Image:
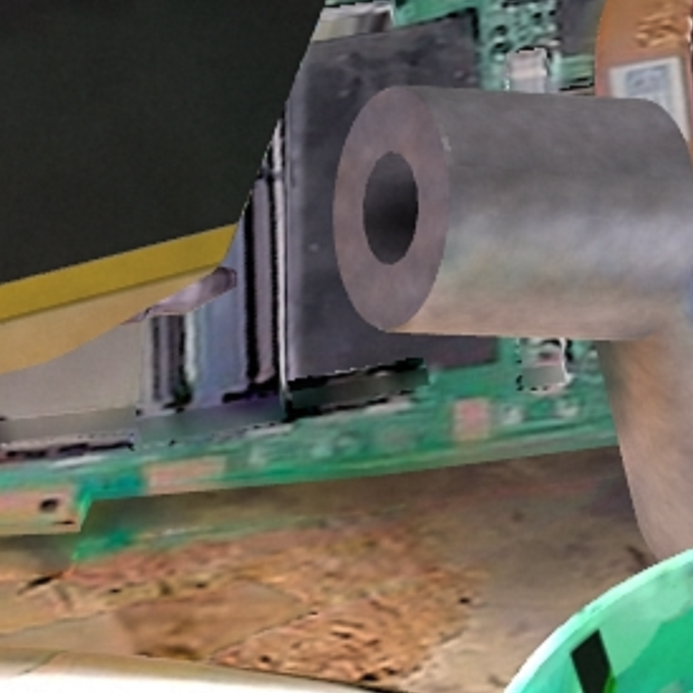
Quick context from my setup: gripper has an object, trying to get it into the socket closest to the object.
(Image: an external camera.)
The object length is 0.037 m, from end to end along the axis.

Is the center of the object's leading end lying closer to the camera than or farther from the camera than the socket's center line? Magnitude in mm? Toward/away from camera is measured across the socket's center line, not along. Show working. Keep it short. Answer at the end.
Leading end at (234,278), socket at (390,208)
Gap along the axis ≈ 15.4 mm
Pushed straight in, it lands at (365,283)
Its miss has a component of 22.1 px farther from the camera
Scale that way ≈ 4.57 px/mm
Offset = 22.1 / 4.57 = 4.8 mm
Answer: 4.8 mm farther
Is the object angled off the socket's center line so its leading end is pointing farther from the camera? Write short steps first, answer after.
If it were straight, the object would be seen about 63° from end-on
It's seen about 68° from end-on
Its rear end leans 68 - 63 = 5° farther from the camera, so its leading end points closer to the camera
Answer: no
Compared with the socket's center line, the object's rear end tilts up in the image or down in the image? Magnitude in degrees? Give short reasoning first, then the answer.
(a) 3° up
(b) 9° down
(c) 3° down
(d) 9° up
Leading end at (234,278)
10 mm back along its center line: (144,289)
If it were straight, that would be at (147,274)
The difference has a component of 15.4 px down in the image
At about 9.74 px/mm, that's 15.4 / 9.74 = 1.6 mm
Its rear end leans asin(1.6 / 10) = 9° that way, so its leading end points up in the image
Answer: b
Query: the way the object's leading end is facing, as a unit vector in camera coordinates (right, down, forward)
[0.93, -0.11, 0.36]
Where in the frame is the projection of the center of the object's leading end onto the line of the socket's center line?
(258,202)
